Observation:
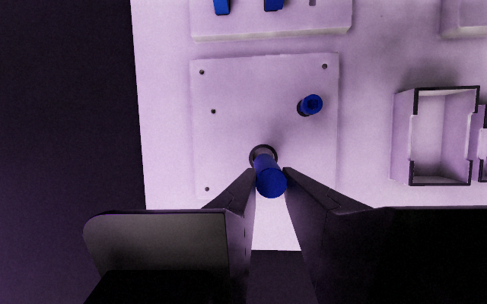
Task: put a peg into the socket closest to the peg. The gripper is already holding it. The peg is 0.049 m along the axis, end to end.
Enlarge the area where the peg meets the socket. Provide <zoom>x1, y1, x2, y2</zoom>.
<zoom>210, 110, 310, 210</zoom>
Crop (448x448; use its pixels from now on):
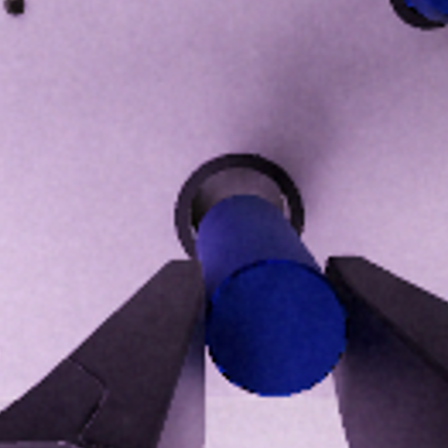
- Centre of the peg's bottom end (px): (243, 240)
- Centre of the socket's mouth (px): (239, 217)
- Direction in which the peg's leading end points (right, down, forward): [0.04, -0.14, 0.99]

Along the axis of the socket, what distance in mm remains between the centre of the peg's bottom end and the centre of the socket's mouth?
Unclear from nearly end-on: probably 0 to 10 mm. A side view would help.
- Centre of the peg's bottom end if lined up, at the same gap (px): (239, 219)
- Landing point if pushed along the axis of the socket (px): (243, 238)

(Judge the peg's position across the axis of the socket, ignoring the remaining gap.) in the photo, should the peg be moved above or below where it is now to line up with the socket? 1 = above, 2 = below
1

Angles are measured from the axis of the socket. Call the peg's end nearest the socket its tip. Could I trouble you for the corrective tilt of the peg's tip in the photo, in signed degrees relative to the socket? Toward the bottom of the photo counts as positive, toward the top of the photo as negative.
+2.4°

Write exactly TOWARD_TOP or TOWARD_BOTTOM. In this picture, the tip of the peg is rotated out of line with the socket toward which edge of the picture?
TOWARD_TOP

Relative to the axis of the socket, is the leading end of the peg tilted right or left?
Left

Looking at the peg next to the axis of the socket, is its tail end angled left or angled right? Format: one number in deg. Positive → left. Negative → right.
-2.0
